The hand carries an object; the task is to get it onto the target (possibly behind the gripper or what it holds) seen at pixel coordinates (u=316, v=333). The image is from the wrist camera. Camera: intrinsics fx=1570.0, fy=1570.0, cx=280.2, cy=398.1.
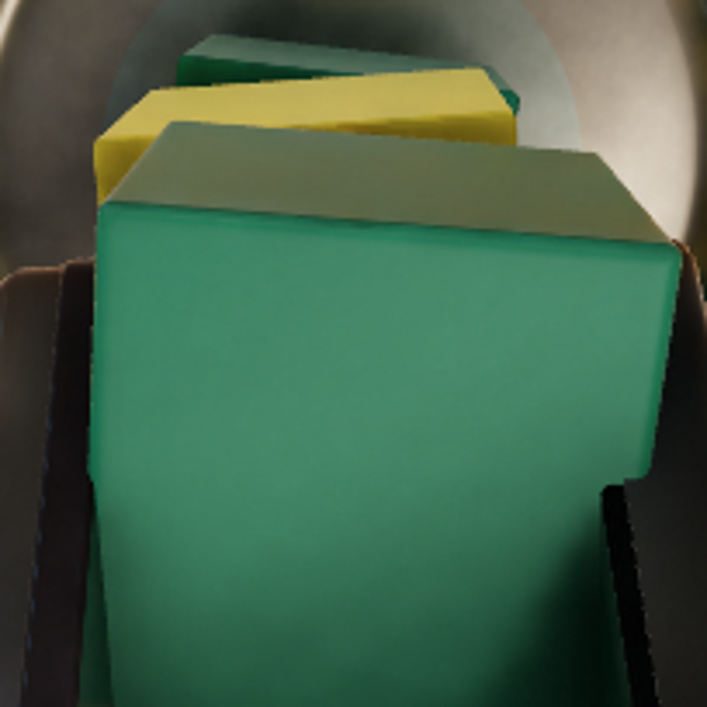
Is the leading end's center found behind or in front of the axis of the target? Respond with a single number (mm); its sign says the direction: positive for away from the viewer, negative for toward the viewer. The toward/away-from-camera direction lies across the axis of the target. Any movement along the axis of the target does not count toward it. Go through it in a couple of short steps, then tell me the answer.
Leading end at (364, 343), target at (316, 333)
Gap along the axis ≈ 1.2 mm
Pushed straight on, it lands at (364, 338)
Its miss has a component of 3.3 px away from the viewer
Scale that way ≈ 13.76 px/mm
Offset = 3.3 / 13.76 = 0.2 mm
Answer: +0.2

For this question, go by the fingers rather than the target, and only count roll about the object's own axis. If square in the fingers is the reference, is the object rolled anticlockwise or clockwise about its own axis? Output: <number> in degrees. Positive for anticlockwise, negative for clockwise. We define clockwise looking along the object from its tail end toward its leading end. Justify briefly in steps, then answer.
Across its leading end, its midline runs from (156, 326) to (574, 360)
Square in the fingers, that would run from (156, 352) to (576, 334)
So it's rolled about 7° clockwise
Answer: -7

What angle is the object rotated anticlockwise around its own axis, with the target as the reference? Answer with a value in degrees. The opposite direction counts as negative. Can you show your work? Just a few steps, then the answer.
Across its leading end, its midline runs from (156, 326) to (574, 360)
Matched to the target, that would run from (156, 354) to (576, 331)
So it's rolled about 8° clockwise
Answer: -8

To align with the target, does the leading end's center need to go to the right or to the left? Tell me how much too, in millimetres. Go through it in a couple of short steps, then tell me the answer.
Leading end at (364, 343), target at (316, 333)
Gap along the axis ≈ 1.2 mm
Pushed straight on, it lands at (364, 338)
Its miss has a component of 48.4 px to the right
Scale that way ≈ 14.25 px/mm
Offset = 48.4 / 14.25 = 3.4 mm
Answer: left, 3.4 mm

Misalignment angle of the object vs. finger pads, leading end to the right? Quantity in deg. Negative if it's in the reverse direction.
+2

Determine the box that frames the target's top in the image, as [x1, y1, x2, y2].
[88, 109, 531, 536]

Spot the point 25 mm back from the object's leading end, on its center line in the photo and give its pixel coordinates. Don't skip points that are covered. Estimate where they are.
(364, 470)

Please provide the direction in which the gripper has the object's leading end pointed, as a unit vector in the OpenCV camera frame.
[0.05, -0.31, 0.95]

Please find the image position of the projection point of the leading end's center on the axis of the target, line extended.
(315, 337)
